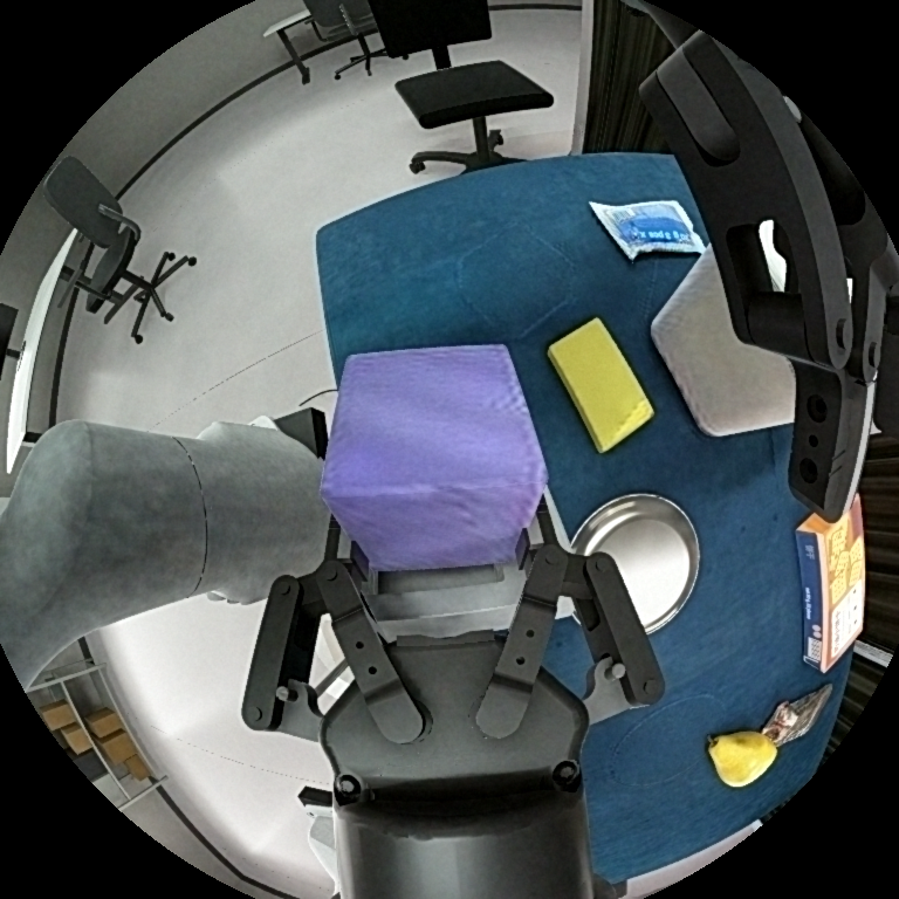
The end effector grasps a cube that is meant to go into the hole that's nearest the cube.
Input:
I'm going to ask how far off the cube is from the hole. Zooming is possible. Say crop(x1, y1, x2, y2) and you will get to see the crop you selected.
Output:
crop(220, 290, 630, 700)
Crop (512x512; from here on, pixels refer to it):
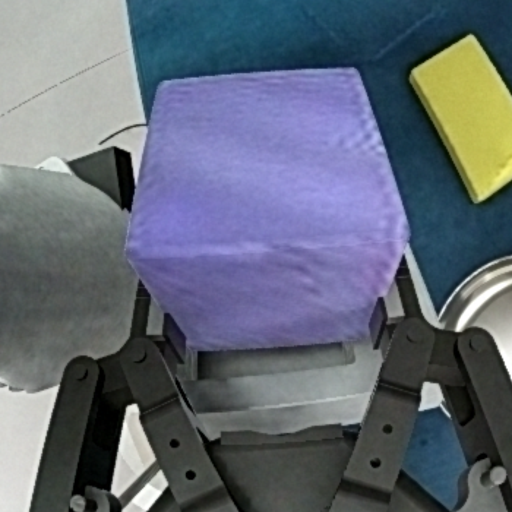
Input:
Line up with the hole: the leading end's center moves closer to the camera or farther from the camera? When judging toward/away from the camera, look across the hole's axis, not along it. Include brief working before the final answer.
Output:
Leading end at (273, 267), hole at (262, 302)
Gap along the axis ≈ 20.0 mm
Pushed straight in, it lands at (276, 295)
Its miss has a component of 4.9 px farther from the camera
Scale that way ≈ 1.79 px/mm
Offset = 4.9 / 1.79 = 2.7 mm
So: Closer
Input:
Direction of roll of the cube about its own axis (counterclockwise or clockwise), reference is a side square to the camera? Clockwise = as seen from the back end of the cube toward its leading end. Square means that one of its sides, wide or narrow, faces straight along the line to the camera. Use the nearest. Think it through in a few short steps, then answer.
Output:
Across its leading end, its midline runs from (190, 272) to (355, 260)
Square to the camera, that would run from (190, 275) to (355, 258)
So it's rolled about 2° clockwise
So: Clockwise
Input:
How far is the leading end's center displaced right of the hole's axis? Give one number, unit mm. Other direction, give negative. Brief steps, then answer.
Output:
Leading end at (273, 267), hole at (262, 302)
Gap along the axis ≈ 20.0 mm
Pushed straight in, it lands at (276, 295)
Its miss has a component of 14.7 px right
Scale that way ≈ 2.22 px/mm
Offset = 14.7 / 2.22 = 6.6 mm
So: 6.6
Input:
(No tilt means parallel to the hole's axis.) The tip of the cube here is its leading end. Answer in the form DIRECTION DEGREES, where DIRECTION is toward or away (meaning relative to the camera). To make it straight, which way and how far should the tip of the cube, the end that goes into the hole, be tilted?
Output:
toward 10
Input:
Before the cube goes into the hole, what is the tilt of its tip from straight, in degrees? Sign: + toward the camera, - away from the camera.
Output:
-10°
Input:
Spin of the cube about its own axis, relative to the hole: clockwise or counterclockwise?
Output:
Clockwise
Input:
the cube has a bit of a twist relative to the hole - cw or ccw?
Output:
cw
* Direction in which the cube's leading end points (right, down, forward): [0.02, 0.62, 0.78]
